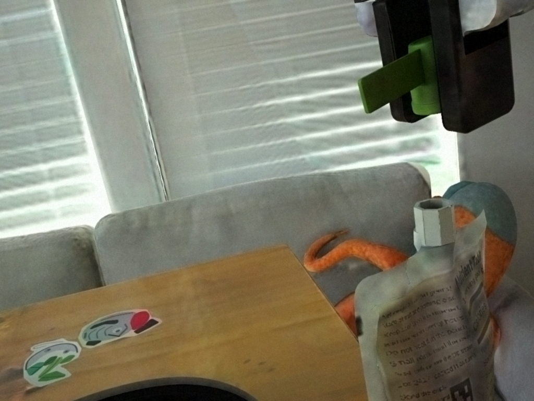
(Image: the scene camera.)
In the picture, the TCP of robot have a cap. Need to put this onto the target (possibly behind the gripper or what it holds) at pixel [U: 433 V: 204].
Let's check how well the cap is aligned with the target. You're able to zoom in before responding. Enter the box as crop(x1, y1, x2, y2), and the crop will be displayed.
crop(294, 50, 534, 290)
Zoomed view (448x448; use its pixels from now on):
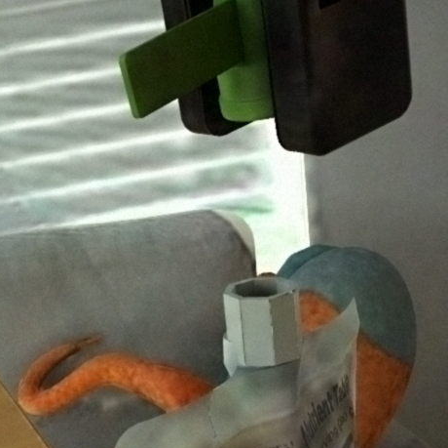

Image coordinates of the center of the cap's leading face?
(280, 102)

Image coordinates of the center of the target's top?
(260, 288)

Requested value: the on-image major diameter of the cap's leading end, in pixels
122

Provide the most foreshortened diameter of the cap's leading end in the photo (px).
28

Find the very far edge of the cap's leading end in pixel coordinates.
(278, 89)

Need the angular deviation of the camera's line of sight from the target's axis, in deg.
71

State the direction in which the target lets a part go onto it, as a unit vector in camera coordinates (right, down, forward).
[0.17, 0.95, 0.28]

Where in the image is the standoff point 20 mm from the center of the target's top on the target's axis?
(250, 174)

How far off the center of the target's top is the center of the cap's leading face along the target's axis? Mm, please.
31.5 mm

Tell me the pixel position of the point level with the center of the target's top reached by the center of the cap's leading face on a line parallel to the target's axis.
(294, 289)

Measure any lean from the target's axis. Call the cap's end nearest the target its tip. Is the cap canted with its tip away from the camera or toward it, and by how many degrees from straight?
Tip away from the camera, 6°

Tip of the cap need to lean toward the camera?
Yes

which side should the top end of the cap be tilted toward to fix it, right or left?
right

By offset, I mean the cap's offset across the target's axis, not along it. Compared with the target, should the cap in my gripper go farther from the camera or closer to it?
It should go farther from the camera.

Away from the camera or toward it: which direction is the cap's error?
Toward the camera.
